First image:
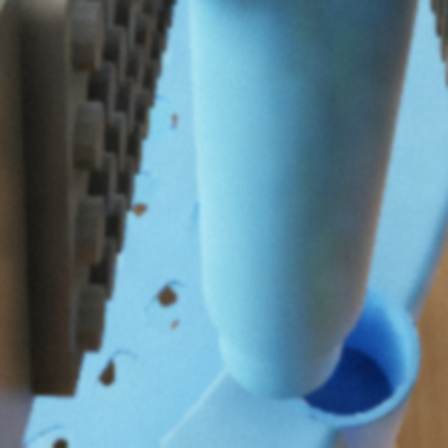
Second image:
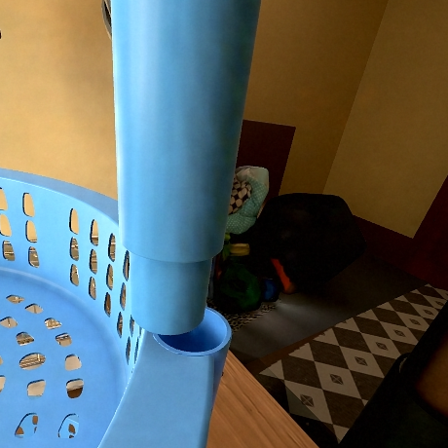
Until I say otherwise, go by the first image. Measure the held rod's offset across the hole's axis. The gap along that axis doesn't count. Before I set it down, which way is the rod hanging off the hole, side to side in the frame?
Left
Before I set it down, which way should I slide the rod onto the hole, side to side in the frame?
Right
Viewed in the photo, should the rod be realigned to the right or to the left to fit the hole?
Right
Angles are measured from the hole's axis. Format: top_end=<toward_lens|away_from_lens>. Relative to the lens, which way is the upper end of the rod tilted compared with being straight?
top_end=away_from_lens
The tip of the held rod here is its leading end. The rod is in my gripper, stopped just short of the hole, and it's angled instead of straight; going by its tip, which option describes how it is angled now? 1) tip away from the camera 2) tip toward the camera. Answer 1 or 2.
2
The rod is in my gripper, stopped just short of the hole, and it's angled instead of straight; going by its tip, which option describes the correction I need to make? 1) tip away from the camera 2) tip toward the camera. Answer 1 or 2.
1
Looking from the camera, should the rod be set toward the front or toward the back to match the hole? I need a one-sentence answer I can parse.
It should be set toward the back.
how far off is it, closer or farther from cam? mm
closer, 3 mm
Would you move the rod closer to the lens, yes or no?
No
